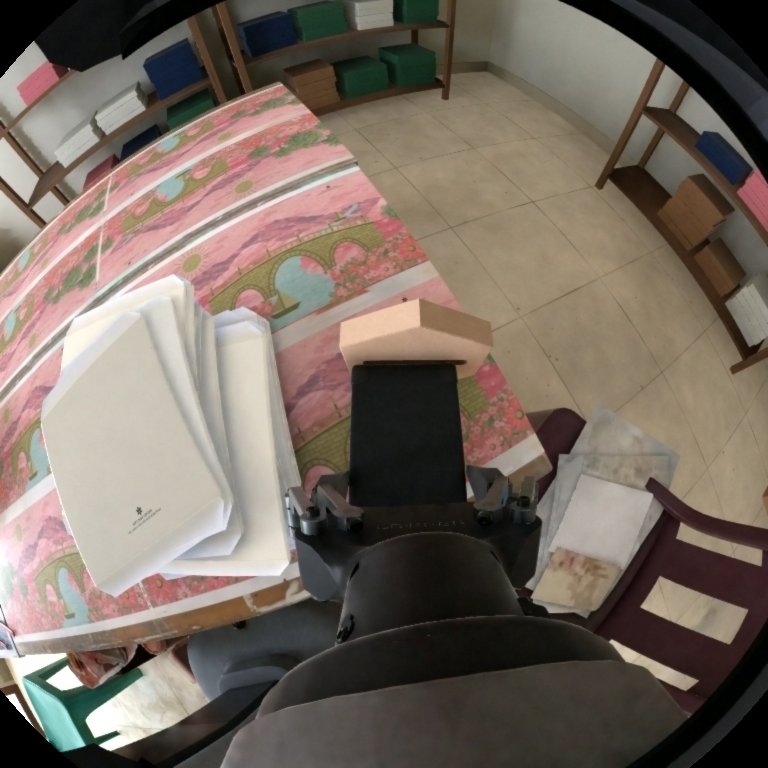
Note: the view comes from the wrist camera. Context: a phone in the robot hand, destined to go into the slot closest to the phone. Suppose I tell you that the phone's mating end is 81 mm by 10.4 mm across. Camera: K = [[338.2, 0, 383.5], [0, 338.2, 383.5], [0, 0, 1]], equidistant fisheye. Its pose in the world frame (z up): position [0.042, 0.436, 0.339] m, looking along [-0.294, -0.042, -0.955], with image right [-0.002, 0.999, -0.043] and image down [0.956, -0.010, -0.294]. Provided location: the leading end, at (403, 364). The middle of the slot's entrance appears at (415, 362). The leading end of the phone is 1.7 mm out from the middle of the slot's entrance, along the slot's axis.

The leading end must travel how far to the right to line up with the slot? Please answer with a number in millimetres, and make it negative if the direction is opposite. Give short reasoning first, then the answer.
Leading end at (403, 364), slot at (415, 362)
Gap along the axis ≈ 1.7 mm
Pushed straight in, it lands at (403, 362)
Its miss has a component of 11.6 px to the left
Scale that way ≈ 1.29 px/mm
Offset = 11.6 / 1.29 = 9.0 mm
=> 9.0
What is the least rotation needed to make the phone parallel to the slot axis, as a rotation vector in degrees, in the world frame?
[0, 9, -1]
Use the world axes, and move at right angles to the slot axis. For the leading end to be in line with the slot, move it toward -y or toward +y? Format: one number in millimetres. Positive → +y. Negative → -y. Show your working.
Move to the right ≈ 9.0 mm, along [0.00, 1.00, 0.04]
Move away from the viewer ≈ 0.7 mm, along [0.00, 0.04, -1.00]
y: 9.0 × 1.0 + 0.7 × 0.04 = 9.0 mm
=> 9.0
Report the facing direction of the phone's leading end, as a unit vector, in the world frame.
[-0.99, -0.02, -0.16]
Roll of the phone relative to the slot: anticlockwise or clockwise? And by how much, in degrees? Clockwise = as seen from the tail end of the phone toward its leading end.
1° clockwise
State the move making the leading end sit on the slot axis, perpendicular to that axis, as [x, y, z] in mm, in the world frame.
[0.0, 9.0, -0.3]
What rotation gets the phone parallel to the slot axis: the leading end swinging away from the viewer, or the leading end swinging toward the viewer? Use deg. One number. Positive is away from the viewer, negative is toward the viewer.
-9
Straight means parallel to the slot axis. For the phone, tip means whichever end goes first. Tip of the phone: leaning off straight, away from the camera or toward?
Away
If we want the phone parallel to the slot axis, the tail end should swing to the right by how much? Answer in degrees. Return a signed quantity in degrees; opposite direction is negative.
-1
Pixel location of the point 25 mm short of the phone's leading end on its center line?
(404, 394)
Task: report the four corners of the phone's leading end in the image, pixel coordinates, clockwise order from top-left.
(352, 363), (454, 361), (453, 366), (353, 368)
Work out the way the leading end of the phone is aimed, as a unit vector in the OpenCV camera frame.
[-0.01, -0.89, 0.45]
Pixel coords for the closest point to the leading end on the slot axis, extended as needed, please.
(415, 364)
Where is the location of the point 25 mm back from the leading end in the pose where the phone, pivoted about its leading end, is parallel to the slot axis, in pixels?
(404, 395)
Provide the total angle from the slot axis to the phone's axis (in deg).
9
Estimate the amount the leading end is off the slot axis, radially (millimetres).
9.0
